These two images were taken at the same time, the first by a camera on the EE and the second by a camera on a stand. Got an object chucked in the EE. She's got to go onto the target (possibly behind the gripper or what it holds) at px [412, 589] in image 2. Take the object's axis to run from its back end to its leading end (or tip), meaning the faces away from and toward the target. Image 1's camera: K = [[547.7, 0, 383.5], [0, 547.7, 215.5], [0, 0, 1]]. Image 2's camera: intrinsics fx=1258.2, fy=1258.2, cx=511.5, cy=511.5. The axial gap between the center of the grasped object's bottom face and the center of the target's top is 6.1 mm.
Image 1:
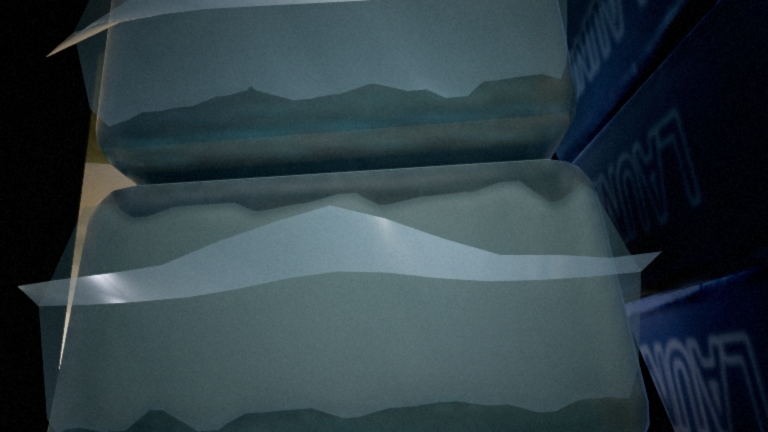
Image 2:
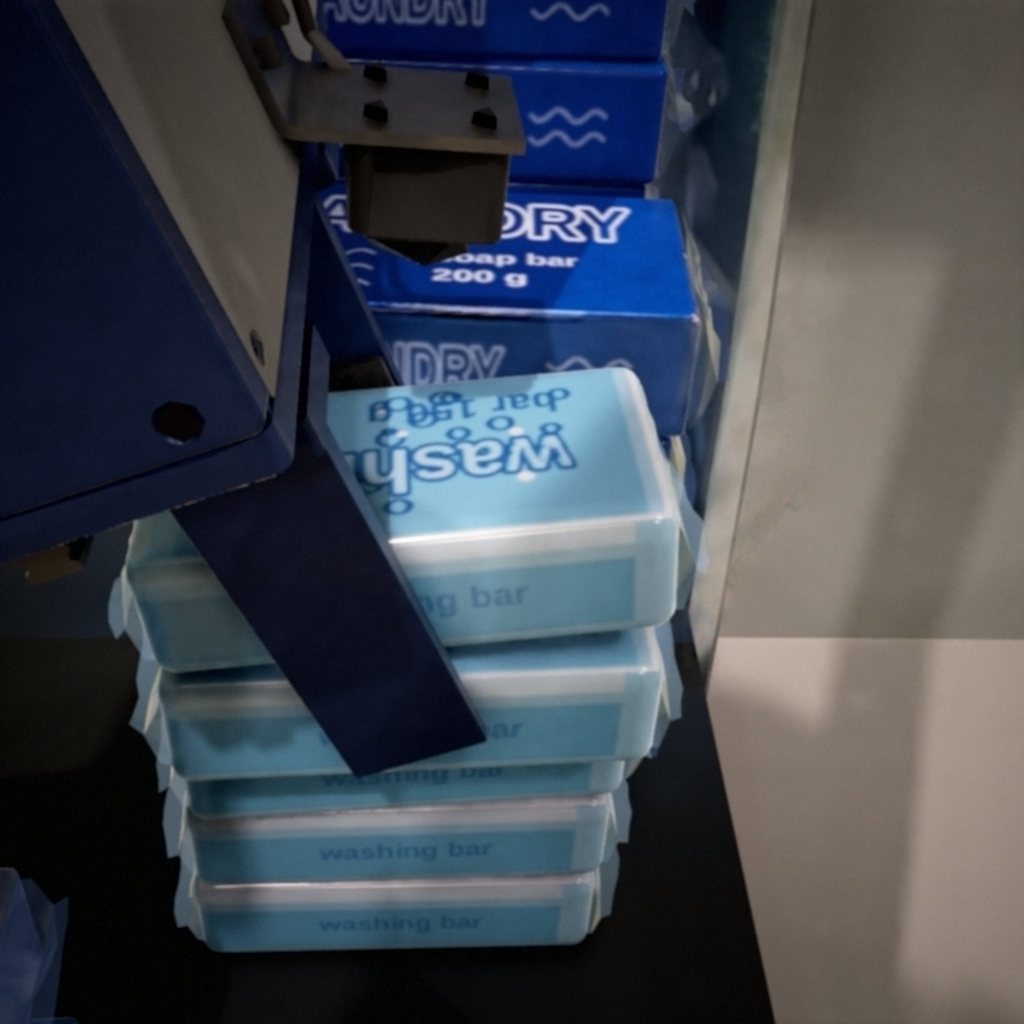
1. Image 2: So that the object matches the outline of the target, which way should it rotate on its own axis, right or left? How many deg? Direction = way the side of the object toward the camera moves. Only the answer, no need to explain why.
right, 1°
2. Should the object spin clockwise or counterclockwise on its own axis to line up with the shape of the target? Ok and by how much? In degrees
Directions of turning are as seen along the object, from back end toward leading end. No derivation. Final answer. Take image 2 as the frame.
counterclockwise, 1°
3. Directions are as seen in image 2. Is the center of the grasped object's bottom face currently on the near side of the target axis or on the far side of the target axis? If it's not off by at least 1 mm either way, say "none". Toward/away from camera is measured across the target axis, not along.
none
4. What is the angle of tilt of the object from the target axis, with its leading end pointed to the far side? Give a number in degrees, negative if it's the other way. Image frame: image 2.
1
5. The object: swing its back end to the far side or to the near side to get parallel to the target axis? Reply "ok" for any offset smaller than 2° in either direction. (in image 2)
ok
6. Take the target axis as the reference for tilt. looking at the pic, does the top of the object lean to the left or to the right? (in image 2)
left
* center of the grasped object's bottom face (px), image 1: [368, 297]
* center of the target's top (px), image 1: [368, 263]
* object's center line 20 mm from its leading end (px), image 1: [373, 417]
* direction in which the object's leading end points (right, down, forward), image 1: [-0.05, -0.91, 0.42]
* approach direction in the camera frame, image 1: [-0.07, -0.94, 0.33]
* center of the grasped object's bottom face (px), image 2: [415, 567]
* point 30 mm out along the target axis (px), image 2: [411, 470]
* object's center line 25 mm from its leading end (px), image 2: [402, 468]
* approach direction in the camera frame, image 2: [-0.05, 0.78, 0.62]
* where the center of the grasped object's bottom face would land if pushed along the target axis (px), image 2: [415, 590]
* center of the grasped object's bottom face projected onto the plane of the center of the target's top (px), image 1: [366, 264]
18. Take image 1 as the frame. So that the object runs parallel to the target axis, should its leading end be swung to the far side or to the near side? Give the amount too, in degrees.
near side, 6°
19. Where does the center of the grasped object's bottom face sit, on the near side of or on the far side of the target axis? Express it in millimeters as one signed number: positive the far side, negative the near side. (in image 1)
0.7
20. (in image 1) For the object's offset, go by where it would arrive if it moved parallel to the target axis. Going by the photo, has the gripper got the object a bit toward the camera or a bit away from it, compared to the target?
A bit away from the camera, 0.7 mm.
